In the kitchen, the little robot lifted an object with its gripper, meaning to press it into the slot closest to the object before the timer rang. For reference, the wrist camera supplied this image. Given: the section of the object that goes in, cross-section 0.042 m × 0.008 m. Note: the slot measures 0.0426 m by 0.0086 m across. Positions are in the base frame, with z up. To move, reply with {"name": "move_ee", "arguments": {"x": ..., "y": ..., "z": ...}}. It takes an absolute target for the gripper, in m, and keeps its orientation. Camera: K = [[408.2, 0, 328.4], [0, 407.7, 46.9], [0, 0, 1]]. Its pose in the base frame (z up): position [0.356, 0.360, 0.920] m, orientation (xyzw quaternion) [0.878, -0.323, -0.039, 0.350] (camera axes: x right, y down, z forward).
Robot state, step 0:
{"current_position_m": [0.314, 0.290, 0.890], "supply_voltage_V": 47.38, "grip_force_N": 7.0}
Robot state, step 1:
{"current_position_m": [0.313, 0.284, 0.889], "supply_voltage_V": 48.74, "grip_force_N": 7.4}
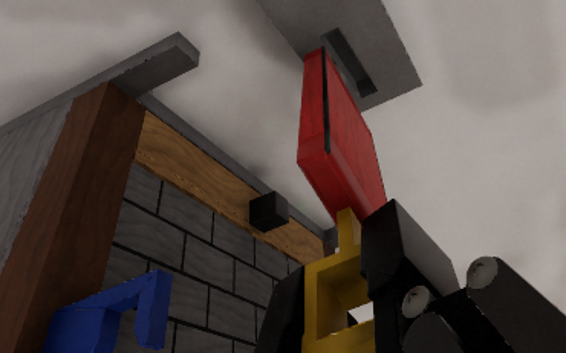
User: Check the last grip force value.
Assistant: 7.4 N
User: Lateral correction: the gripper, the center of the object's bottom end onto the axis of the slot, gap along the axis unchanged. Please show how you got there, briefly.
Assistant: Now at [0.313, 0.284, 0.889]
Move by [0.006, -0.004, 0.000]
x: 0.313 + 0.006 = 0.319
y: 0.284 - 0.004 = 0.280
z: 0.889 + 0.000 = 0.889
So: {"name": "move_ee", "arguments": {"x": 0.319, "y": 0.280, "z": 0.889}}
